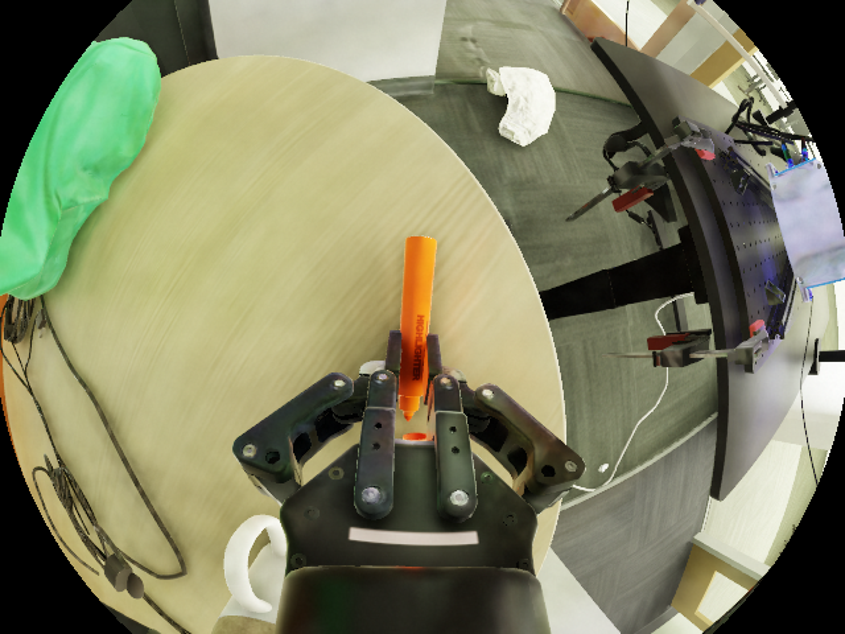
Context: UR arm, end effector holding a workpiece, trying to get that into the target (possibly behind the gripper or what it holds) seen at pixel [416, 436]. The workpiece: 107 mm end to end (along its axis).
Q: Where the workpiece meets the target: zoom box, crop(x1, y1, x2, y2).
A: crop(340, 350, 480, 490)
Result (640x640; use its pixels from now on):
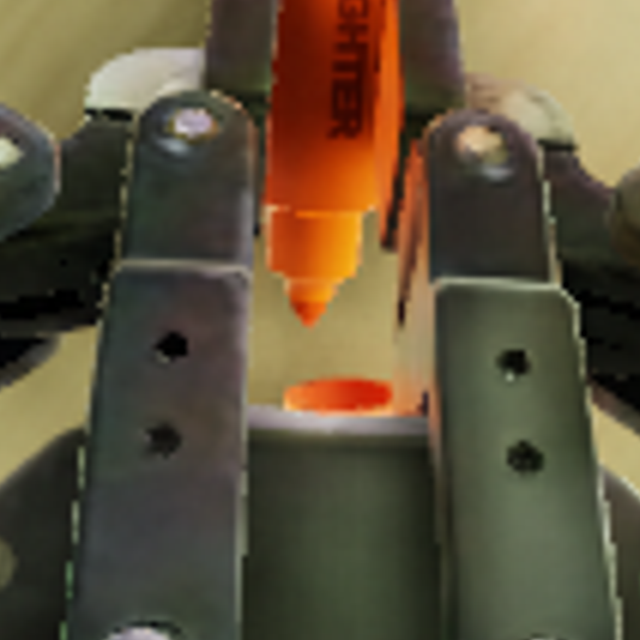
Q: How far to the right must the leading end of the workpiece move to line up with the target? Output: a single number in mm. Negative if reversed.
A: 4.8
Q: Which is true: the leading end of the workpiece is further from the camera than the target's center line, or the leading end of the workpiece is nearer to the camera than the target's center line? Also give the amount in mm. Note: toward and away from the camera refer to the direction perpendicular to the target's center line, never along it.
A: Hard to tell from this view: somewhere between 4.0 mm nearer and 7.0 mm further. I'd look again from closer, or from another side.
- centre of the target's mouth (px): (345, 394)
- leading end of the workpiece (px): (306, 330)
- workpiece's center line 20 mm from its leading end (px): (317, 183)
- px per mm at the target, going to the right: 7.7
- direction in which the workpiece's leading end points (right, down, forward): [-0.07, 1.00, 0.01]
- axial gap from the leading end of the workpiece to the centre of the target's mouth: 9.0 mm
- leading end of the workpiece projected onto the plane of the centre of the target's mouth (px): (308, 395)
